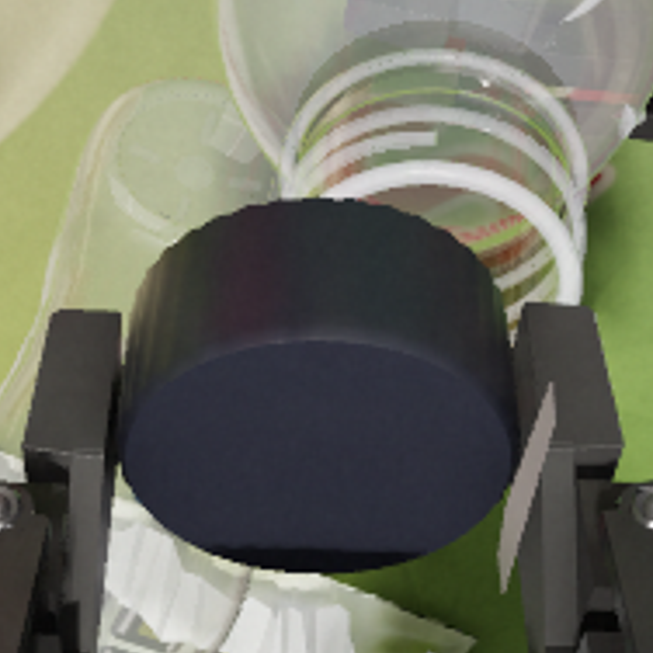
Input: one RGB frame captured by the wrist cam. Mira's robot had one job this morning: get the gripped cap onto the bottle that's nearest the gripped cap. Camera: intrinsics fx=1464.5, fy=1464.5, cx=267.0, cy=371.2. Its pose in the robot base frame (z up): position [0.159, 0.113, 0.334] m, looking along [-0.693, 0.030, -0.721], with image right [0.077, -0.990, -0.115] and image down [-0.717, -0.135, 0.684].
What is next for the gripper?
Swing the gripped cap's rear end 5.3 degrees left and 5.5 degrees closer to the camera, pivoting on its leading end. Move the gripped cap 11 mm right. Then guide it straight on.
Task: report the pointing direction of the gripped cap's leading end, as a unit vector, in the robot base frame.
[0.09, 0.10, -0.99]
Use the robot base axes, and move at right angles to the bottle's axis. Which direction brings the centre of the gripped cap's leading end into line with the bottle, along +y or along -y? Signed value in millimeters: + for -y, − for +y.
+11
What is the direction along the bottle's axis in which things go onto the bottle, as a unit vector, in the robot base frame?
[0.00, 0.00, -1.00]
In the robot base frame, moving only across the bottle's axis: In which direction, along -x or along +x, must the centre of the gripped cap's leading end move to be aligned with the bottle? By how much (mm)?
+x, 1 mm
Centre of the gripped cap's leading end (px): [317, 336]
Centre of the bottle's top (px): [426, 294]
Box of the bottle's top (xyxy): [275, 170, 580, 403]
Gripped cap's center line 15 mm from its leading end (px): [317, 446]
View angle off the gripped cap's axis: 47.7 degrees
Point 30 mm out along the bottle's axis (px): [414, 498]
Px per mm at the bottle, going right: 9.1
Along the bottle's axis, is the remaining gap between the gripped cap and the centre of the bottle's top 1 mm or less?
No
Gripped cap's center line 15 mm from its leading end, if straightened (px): [303, 436]
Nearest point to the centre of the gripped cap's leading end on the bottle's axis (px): [423, 340]
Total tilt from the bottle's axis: 7.7 degrees
